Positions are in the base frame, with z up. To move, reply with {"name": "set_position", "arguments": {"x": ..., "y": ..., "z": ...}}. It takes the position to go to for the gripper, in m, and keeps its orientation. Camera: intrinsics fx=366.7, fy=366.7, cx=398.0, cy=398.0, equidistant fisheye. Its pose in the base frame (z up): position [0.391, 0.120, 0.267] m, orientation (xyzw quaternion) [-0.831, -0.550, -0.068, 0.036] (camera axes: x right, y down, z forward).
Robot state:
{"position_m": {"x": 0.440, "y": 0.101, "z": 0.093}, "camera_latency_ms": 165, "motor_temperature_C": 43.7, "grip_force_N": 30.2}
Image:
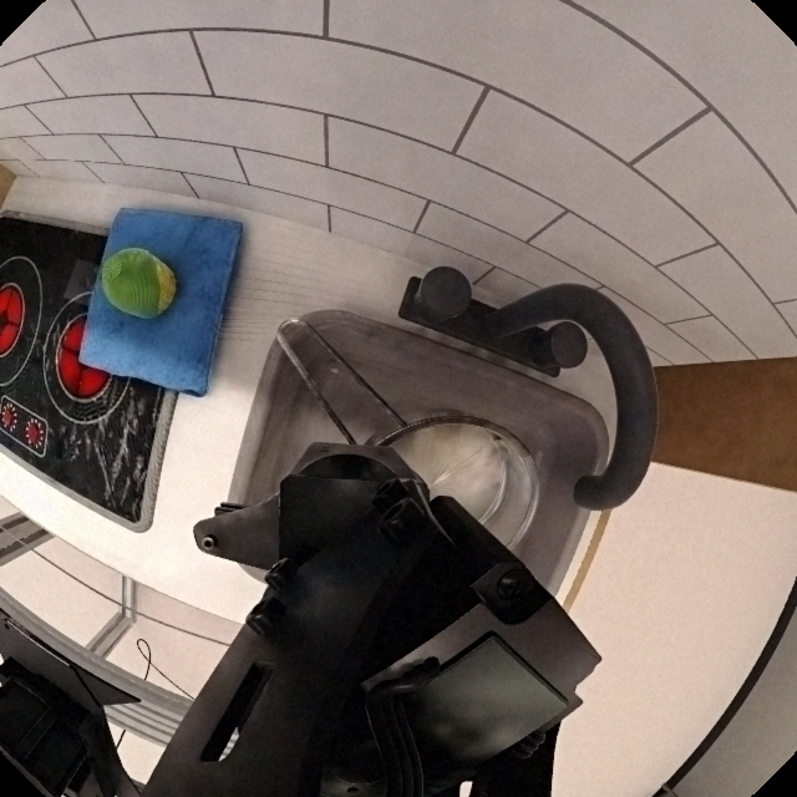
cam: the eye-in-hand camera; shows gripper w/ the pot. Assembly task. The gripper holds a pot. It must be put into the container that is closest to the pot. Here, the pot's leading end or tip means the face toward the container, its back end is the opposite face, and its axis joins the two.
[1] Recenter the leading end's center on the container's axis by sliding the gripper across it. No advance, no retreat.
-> {"name": "set_position", "arguments": {"x": 0.459, "y": 0.105, "z": 0.093}}
